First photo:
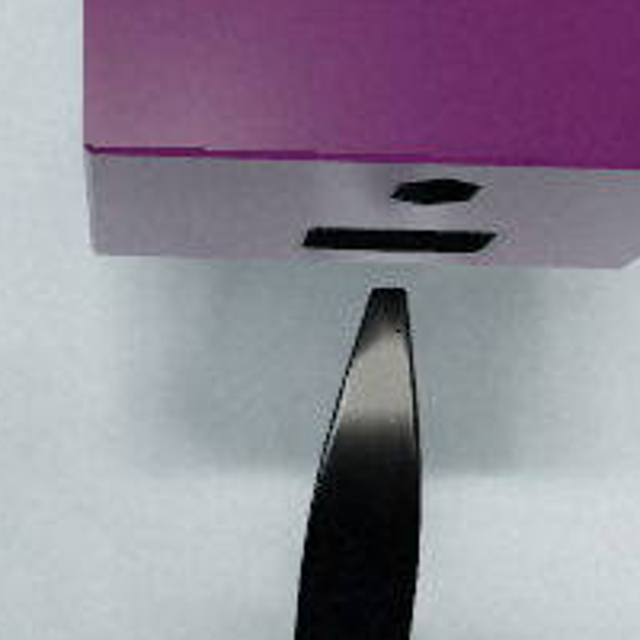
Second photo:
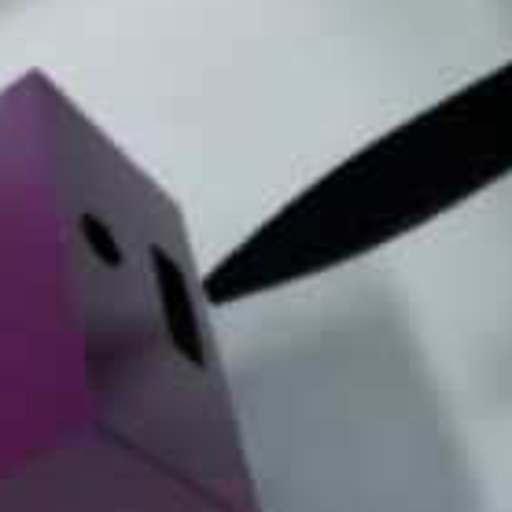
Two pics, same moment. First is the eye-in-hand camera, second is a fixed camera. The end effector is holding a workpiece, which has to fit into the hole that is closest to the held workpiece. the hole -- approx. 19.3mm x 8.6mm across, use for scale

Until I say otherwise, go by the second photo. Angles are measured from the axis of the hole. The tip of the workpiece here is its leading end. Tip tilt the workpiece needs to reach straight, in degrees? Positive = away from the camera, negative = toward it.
-2°

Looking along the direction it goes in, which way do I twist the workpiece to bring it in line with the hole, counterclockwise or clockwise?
Twist it 8° clockwise.

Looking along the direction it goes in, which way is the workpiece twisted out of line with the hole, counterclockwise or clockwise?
It's twisted 8° counterclockwise out of line.

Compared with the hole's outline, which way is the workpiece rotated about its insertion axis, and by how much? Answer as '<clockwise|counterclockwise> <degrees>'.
counterclockwise 8
